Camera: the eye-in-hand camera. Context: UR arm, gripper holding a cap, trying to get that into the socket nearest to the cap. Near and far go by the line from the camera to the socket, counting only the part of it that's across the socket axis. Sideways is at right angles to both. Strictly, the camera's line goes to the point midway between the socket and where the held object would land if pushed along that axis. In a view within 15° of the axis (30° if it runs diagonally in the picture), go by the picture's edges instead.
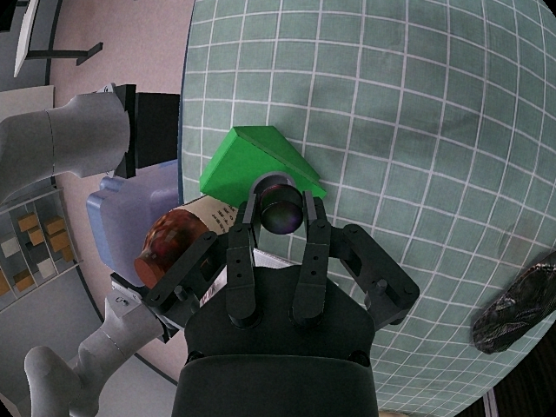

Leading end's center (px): (281, 202)
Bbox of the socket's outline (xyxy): [253, 174, 292, 210]
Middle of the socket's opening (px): (273, 193)
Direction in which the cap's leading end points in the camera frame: [0.01, -0.59, 0.80]
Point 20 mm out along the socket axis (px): (280, 206)
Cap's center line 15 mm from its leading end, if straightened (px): (288, 213)
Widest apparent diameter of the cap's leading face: 44 px
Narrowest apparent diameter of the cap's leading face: 36 px
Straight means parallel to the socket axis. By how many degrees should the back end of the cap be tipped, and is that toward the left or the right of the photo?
17°, toward the right.
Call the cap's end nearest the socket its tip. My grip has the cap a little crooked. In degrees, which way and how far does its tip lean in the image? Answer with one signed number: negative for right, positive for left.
-17°
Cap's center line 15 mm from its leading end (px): (281, 214)
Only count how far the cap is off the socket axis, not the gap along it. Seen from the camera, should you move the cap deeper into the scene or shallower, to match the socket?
Deeper
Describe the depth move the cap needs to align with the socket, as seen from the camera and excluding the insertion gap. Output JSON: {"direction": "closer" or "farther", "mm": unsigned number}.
{"direction": "farther", "mm": 6.1}
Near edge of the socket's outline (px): (264, 178)
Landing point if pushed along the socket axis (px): (272, 187)
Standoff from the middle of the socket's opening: 24.1 mm
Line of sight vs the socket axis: 35 deg
